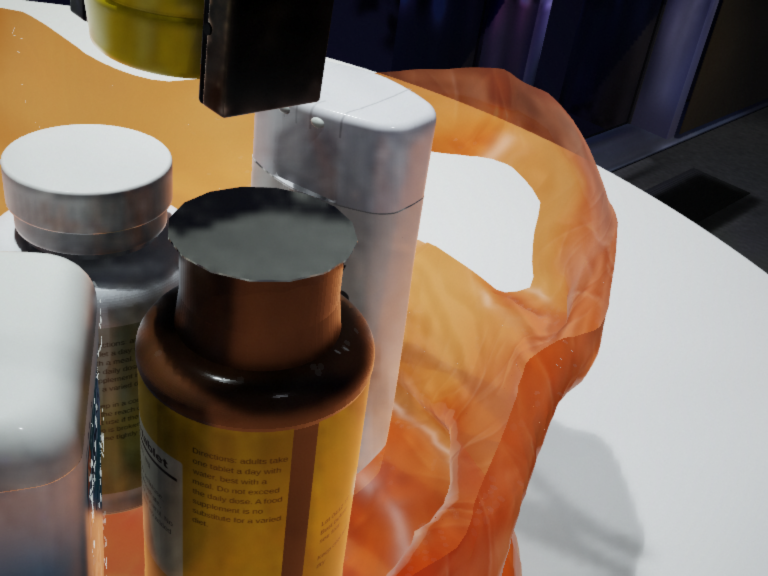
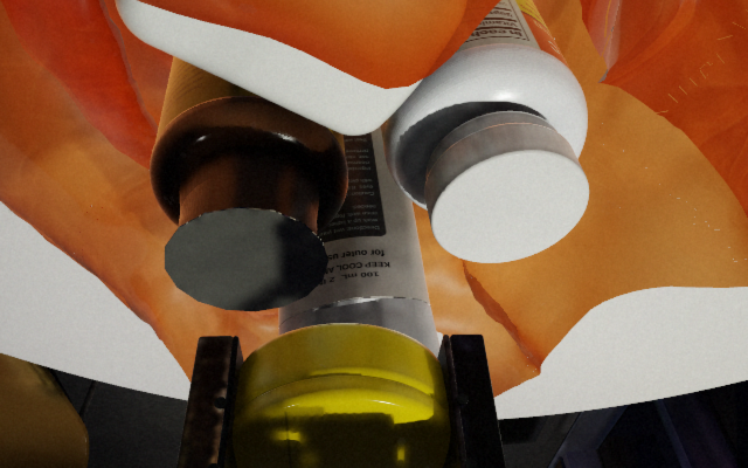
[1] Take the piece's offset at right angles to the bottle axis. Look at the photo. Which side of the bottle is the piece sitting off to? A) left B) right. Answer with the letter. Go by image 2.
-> B
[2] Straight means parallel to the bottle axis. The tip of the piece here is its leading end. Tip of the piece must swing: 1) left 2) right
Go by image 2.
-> 1
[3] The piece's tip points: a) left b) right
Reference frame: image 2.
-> b
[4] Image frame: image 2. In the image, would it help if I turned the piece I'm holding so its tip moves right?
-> No
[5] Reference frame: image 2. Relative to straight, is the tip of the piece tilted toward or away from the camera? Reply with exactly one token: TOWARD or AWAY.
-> AWAY
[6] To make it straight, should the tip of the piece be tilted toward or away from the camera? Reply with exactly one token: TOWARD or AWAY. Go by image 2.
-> TOWARD
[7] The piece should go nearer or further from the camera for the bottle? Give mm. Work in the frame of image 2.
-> Further, 3 mm.
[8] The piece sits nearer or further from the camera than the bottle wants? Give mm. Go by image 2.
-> Nearer, 3 mm.
